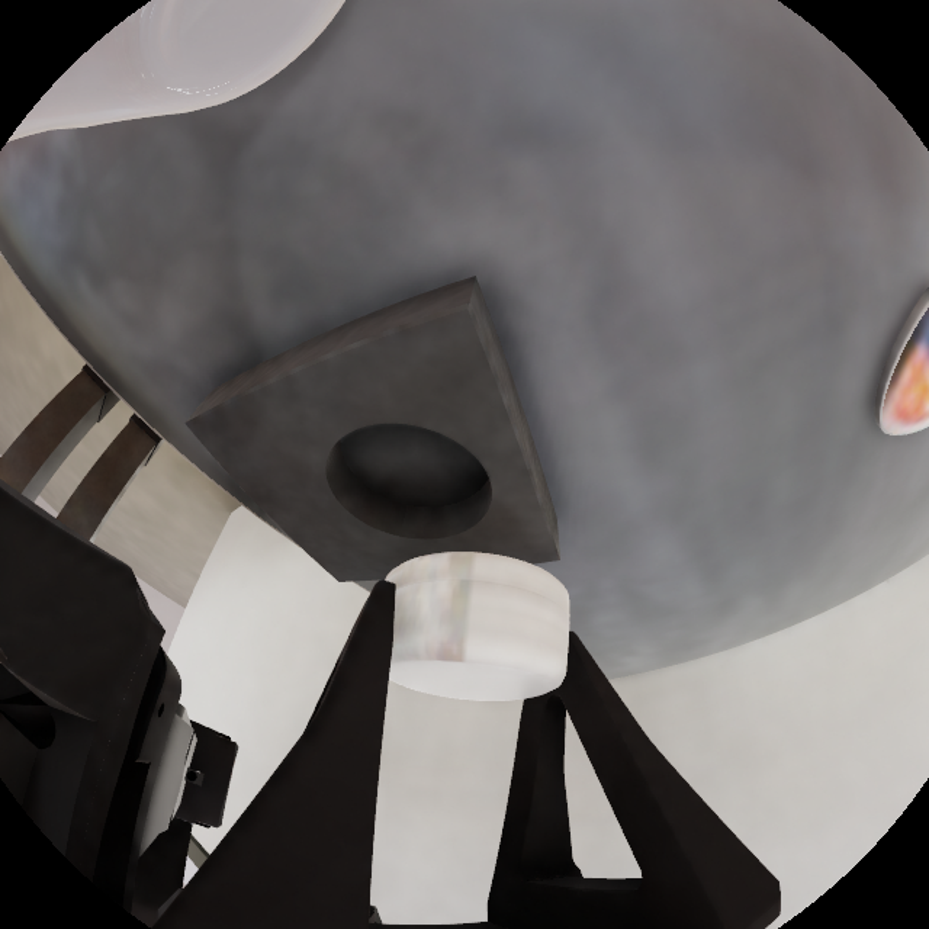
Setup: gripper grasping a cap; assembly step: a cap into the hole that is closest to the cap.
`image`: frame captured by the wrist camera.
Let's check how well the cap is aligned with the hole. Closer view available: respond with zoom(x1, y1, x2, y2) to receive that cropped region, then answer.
zoom(180, 300, 680, 800)
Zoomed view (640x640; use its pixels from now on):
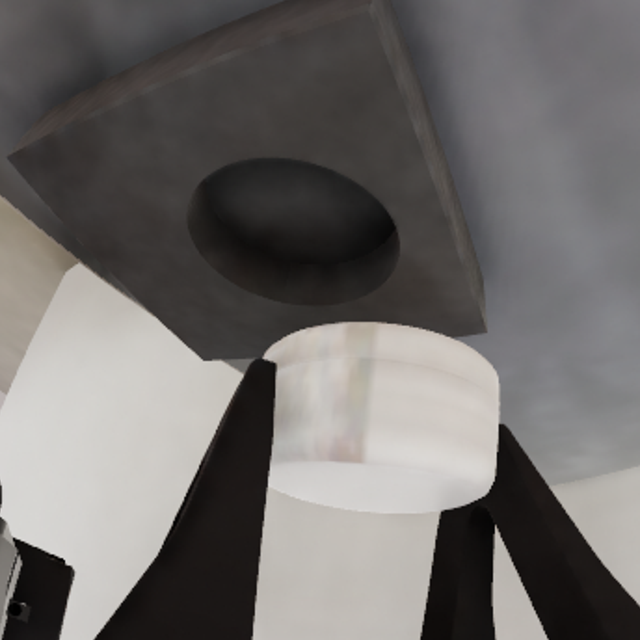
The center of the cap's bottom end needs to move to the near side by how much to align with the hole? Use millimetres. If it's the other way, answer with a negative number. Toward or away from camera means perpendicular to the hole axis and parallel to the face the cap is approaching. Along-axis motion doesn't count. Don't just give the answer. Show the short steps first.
Leading end at [379, 381], hole at [290, 243]
Gap along the axis ≈ 24.0 mm
Pushed straight in, it lands at [387, 276]
Its miss has a component of 17.3 px to the far side
Scale that way ≈ 3.14 px/mm
Offset = 17.3 / 3.14 = 5.5 mm
=> 5.5
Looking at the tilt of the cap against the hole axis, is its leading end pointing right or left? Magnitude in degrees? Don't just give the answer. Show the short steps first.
Leading end at [379, 381]
20 mm back along its center line: [368, 489]
If it were straight, that would be at [370, 490]
The difference has a component of 1.8 px left
At about 6.26 px/mm, that's 1.8 / 6.26 = 0.3 mm
Its back end leans asin(0.3 / 20) = 1° that way, so its leading end points right
=> right, 1°
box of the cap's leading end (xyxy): [263, 317, 498, 423]
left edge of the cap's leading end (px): [262, 362]
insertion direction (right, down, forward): [0.09, -0.70, 0.71]
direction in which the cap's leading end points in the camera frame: [0.10, -0.70, 0.71]
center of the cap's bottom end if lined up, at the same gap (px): [265, 349]
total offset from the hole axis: 21.0 mm
